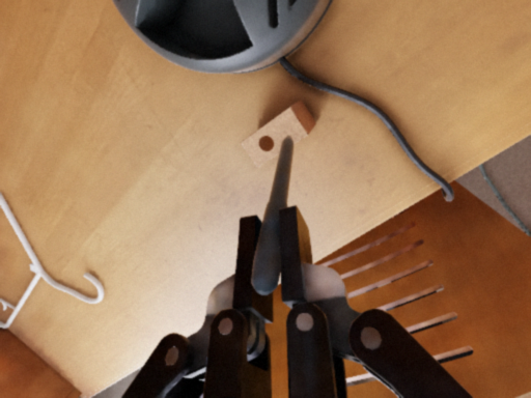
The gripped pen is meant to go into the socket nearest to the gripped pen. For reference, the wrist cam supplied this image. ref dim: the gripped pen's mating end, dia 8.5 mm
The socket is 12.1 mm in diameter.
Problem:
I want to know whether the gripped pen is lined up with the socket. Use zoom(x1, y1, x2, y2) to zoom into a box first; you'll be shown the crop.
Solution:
zoom(240, 70, 350, 180)
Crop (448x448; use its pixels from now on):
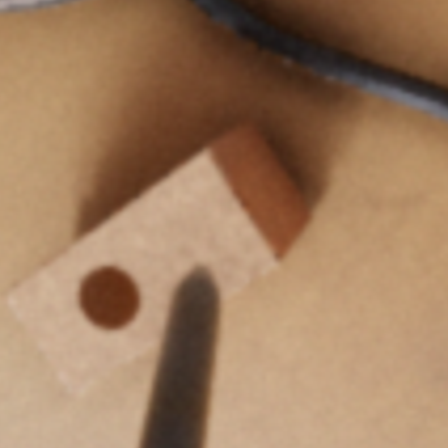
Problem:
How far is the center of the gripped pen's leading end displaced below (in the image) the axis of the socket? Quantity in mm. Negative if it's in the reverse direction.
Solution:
-8.8
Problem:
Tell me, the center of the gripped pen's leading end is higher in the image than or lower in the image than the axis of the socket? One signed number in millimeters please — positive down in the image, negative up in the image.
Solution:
-8.8
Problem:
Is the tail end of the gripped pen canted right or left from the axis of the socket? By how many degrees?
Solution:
Right, 9°
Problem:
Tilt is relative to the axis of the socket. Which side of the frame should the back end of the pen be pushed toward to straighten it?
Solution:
Left
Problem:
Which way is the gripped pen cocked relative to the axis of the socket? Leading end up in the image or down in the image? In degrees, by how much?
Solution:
Up, 7°
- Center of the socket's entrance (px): (108, 298)
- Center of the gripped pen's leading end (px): (201, 269)
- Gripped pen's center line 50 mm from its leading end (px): (180, 393)
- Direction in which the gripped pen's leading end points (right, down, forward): [0.13, -0.53, 0.84]
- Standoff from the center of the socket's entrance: 8.9 mm
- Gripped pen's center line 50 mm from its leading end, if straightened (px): (126, 348)
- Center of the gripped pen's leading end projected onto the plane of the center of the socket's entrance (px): (212, 258)
